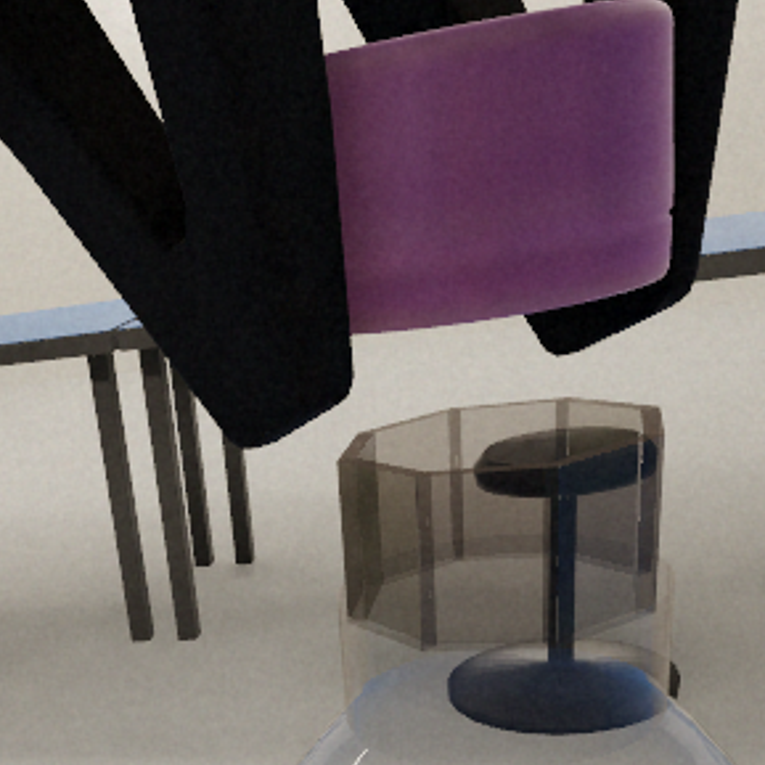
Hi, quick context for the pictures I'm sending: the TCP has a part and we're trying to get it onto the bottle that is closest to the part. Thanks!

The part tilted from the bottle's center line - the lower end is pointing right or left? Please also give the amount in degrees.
0°

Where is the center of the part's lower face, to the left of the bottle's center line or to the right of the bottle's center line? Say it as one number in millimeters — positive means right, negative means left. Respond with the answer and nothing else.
-3

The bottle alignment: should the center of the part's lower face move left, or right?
Right

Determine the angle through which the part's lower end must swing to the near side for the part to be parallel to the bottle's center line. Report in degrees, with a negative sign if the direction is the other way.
0

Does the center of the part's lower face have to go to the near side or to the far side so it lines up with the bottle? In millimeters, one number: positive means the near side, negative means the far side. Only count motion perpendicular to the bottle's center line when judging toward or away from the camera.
4

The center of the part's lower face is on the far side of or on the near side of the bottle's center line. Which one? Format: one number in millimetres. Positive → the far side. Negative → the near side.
4
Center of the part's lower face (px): (453, 299)
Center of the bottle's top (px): (498, 433)
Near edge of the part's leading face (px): (450, 327)
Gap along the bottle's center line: 10 mm
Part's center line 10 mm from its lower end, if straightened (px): (450, 152)
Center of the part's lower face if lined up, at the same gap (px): (497, 300)
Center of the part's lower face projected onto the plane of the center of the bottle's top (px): (456, 426)
